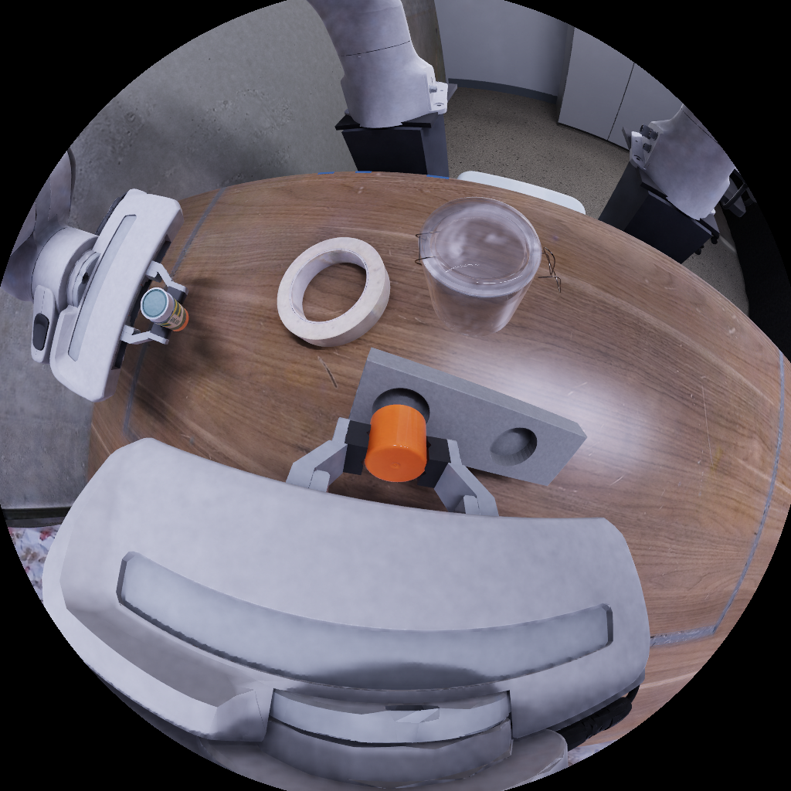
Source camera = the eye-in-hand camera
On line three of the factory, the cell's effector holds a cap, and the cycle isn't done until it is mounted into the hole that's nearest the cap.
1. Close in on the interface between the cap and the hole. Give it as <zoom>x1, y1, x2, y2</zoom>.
<zoom>320, 370, 470, 520</zoom>
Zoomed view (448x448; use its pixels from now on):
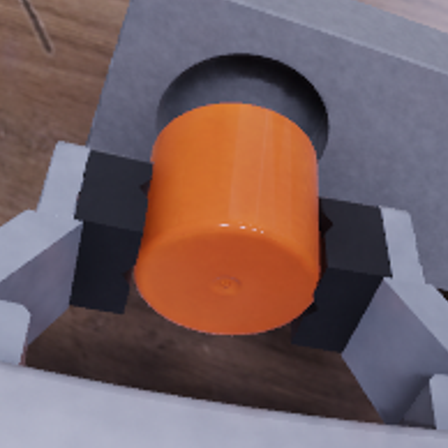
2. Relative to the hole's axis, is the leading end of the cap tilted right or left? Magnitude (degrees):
Left, 1°
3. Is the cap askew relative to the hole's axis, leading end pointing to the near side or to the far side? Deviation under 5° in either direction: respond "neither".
Near side
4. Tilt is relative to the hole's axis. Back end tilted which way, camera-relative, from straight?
Away from the camera.
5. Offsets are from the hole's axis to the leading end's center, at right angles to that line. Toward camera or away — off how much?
3.2 mm toward the camera.
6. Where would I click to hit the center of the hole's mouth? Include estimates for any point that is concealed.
(242, 129)
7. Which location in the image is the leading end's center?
(234, 165)
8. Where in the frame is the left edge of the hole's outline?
(155, 122)
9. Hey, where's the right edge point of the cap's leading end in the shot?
(316, 170)
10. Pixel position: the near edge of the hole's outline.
(248, 53)
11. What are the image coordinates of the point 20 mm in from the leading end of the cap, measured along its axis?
(227, 263)
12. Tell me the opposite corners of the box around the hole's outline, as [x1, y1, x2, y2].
[155, 53, 328, 197]
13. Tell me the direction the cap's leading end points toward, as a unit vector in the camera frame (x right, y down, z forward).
[0.05, -0.63, 0.77]
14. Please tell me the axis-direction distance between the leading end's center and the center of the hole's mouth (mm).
15.0 mm
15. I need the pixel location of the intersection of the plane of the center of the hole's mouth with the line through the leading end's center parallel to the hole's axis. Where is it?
(238, 114)
